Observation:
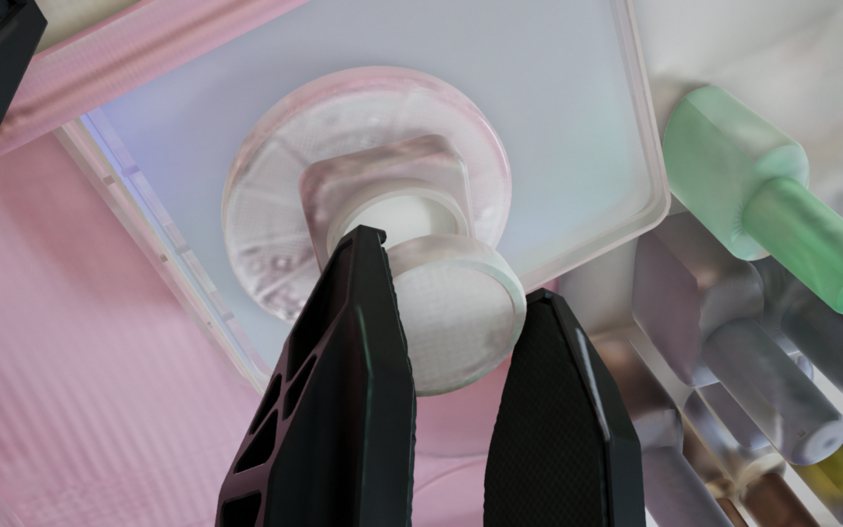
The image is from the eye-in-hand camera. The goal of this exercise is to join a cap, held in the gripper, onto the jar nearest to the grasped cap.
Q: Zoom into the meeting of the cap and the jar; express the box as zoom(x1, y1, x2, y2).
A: zoom(220, 60, 570, 410)
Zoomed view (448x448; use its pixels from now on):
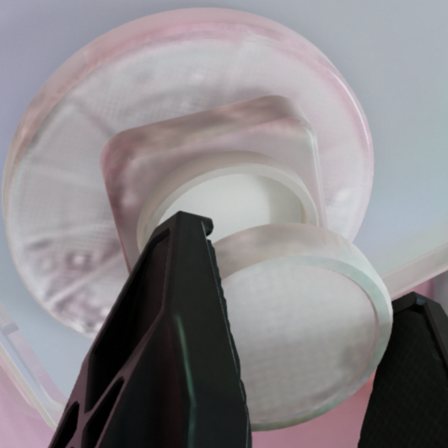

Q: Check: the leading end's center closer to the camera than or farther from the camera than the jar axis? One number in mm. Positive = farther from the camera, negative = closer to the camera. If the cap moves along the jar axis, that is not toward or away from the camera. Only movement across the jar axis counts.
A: 2.1

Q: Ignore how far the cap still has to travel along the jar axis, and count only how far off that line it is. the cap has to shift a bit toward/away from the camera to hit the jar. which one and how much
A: toward, 2.1 mm

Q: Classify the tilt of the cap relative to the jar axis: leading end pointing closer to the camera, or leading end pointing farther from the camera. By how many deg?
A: 1° farther
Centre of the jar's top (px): (233, 239)
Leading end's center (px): (267, 318)
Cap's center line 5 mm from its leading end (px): (278, 341)
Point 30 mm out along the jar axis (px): (297, 377)
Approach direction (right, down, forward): [-0.28, -0.57, 0.77]
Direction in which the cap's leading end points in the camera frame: [-0.28, -0.55, 0.79]
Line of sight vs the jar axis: 38°
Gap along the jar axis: 15.8 mm
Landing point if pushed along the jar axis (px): (235, 251)
